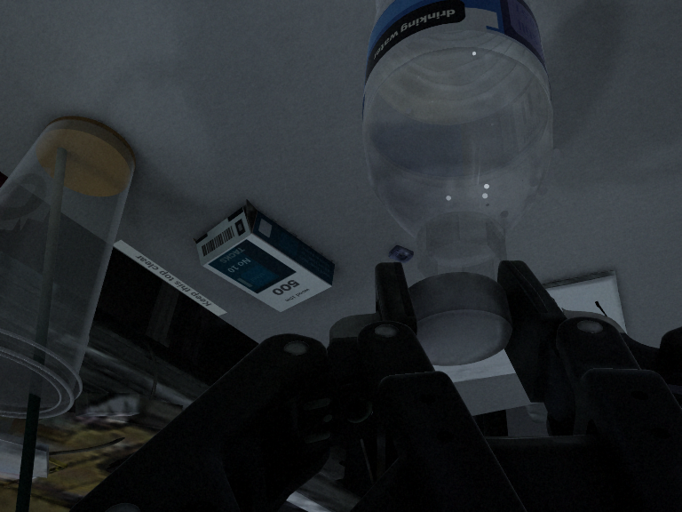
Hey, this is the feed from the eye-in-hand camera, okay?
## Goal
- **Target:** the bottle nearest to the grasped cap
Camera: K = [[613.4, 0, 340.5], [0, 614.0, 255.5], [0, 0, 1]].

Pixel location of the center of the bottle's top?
(461, 265)
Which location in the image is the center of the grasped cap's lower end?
(450, 302)
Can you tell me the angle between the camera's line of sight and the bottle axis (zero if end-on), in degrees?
53
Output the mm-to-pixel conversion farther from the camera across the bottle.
2.2
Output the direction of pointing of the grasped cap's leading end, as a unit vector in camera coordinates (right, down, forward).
[-0.02, -0.79, 0.61]
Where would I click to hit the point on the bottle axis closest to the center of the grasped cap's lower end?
(462, 292)
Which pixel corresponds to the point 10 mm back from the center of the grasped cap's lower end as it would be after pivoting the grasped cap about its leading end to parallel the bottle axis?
(451, 334)
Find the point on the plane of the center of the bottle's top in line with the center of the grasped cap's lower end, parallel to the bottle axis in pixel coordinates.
(449, 275)
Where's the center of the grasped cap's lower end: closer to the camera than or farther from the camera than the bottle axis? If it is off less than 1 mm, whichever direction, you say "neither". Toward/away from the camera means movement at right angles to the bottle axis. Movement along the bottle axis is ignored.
farther
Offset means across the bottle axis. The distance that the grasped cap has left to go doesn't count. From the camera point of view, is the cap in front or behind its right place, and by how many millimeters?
Behind, 4.5 mm
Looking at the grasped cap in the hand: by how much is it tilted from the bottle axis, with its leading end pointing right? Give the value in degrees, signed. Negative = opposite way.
-6
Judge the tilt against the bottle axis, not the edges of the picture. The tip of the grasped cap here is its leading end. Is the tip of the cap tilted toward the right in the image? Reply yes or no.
no
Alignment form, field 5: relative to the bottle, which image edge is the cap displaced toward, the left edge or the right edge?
Left edge
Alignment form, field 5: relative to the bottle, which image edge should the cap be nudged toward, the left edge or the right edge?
Right edge
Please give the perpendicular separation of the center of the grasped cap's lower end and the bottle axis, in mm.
5.6
